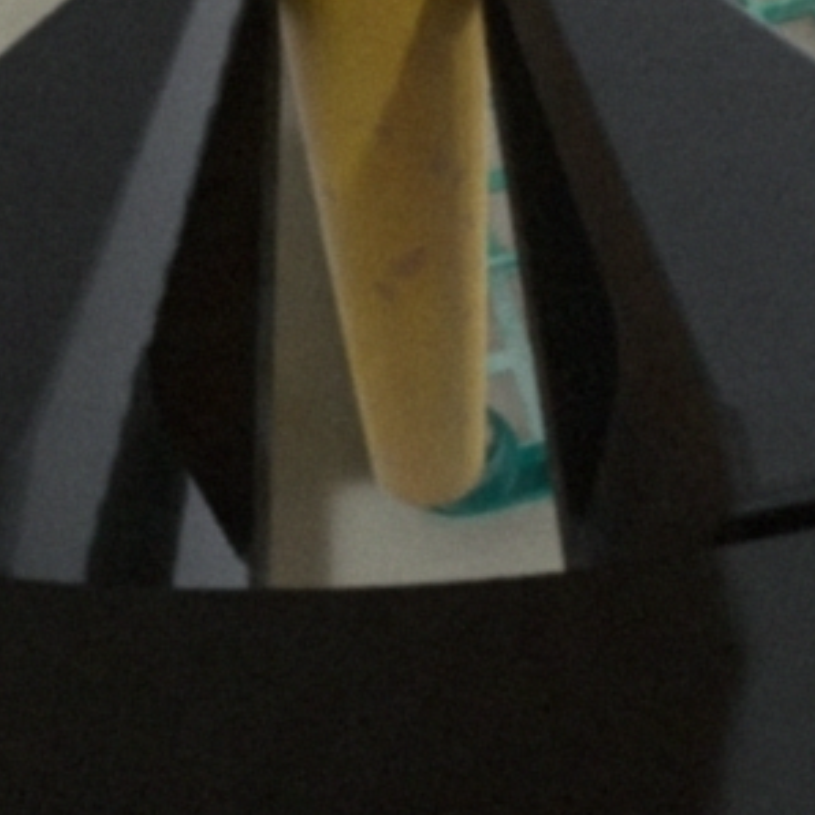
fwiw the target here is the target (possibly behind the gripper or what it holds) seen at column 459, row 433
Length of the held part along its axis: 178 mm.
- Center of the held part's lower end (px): (428, 458)
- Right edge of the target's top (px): (502, 431)
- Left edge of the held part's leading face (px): (372, 459)
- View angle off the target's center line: 11 degrees
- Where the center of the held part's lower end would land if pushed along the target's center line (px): (429, 462)

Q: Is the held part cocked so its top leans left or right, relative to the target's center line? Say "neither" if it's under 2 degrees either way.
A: neither

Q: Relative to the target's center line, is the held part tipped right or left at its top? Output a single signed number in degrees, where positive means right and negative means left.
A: 0

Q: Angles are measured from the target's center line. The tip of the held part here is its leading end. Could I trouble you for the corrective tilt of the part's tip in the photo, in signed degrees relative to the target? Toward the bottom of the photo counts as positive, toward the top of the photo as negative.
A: -8°

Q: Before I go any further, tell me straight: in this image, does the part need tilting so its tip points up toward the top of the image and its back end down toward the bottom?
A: Yes

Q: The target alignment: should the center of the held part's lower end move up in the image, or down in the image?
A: Up

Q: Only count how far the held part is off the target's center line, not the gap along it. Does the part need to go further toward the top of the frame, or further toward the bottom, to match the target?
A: Further toward the top

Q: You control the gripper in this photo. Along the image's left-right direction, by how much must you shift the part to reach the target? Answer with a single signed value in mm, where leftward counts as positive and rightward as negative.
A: -6 mm

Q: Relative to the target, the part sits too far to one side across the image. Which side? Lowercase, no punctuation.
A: left
